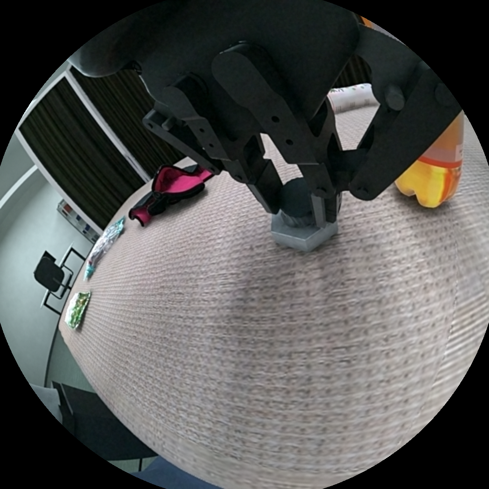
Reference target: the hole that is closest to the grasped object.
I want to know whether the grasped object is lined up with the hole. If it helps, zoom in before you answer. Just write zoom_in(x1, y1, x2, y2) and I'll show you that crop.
zoom_in(260, 160, 360, 260)
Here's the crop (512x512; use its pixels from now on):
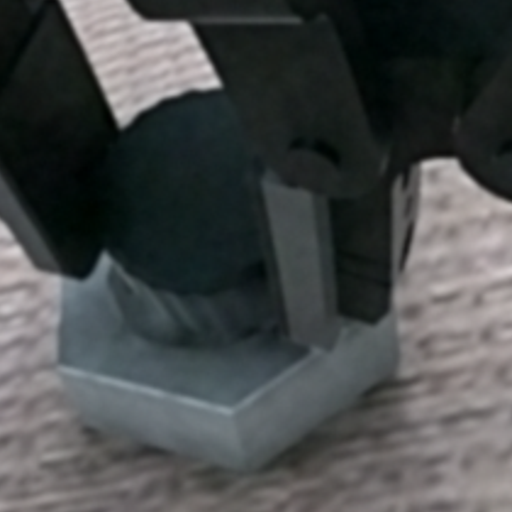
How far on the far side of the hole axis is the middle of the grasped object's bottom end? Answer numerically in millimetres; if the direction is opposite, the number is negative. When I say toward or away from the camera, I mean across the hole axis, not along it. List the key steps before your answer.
Leading end at (222, 229), hole at (212, 263)
Gap along the axis ≈ 8.0 mm
Pushed straight in, it lands at (234, 269)
Its miss has a component of 11.5 px towards the camera
Scale that way ≈ 4.39 px/mm
Offset = 11.5 / 4.39 = 2.6 mm
So: -2.6
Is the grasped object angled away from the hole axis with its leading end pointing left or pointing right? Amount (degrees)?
5° right
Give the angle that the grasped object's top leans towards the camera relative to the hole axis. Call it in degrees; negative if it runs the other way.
24
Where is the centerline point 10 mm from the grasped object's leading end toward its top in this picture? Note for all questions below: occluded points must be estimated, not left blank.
(206, 198)
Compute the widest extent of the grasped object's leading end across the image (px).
213
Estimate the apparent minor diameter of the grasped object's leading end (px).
194
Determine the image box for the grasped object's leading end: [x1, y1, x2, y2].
[120, 134, 329, 332]
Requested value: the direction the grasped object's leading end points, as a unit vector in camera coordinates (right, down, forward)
[0.50, 0.21, 0.84]
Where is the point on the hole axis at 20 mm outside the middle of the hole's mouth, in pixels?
(178, 159)
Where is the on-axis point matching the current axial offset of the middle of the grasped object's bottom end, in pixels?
(200, 224)
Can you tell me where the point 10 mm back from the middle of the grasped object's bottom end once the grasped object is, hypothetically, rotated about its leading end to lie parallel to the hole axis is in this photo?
(206, 175)
